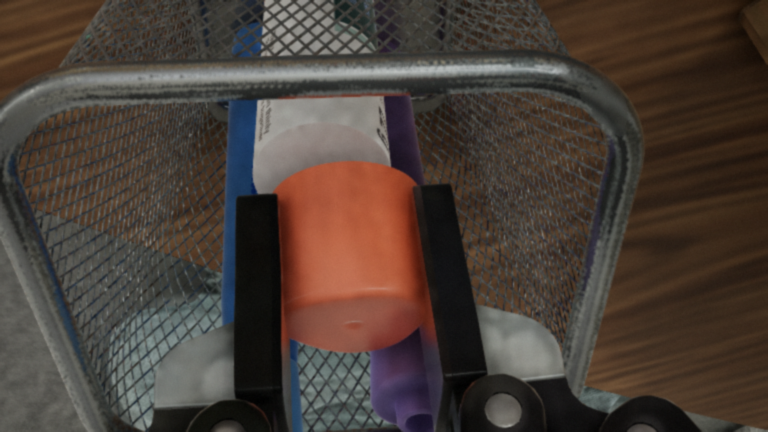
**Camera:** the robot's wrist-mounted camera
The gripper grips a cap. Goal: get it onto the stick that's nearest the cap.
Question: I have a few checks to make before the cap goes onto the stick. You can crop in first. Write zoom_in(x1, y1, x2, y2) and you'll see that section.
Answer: zoom_in(170, 0, 540, 370)
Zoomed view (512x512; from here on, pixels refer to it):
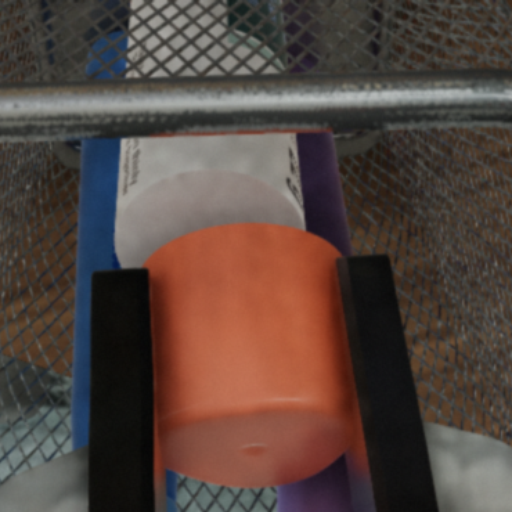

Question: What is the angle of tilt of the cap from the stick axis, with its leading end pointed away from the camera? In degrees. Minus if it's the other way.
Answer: -15.8

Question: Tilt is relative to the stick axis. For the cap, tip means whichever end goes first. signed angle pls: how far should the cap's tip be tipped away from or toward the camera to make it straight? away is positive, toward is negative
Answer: +15.8°

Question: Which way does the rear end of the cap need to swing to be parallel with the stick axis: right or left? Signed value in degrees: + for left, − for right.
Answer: +1.3

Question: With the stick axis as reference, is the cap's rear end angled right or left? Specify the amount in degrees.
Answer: 1.3 degrees right

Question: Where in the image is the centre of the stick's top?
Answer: [210, 245]

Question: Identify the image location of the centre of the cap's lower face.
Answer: [243, 279]

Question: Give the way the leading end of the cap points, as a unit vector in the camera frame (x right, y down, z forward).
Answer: [-0.08, -0.87, 0.49]

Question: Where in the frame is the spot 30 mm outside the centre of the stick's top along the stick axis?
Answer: [213, 412]

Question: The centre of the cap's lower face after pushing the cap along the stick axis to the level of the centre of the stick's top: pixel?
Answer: [241, 242]

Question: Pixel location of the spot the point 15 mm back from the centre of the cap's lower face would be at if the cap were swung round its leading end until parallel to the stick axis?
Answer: [246, 362]
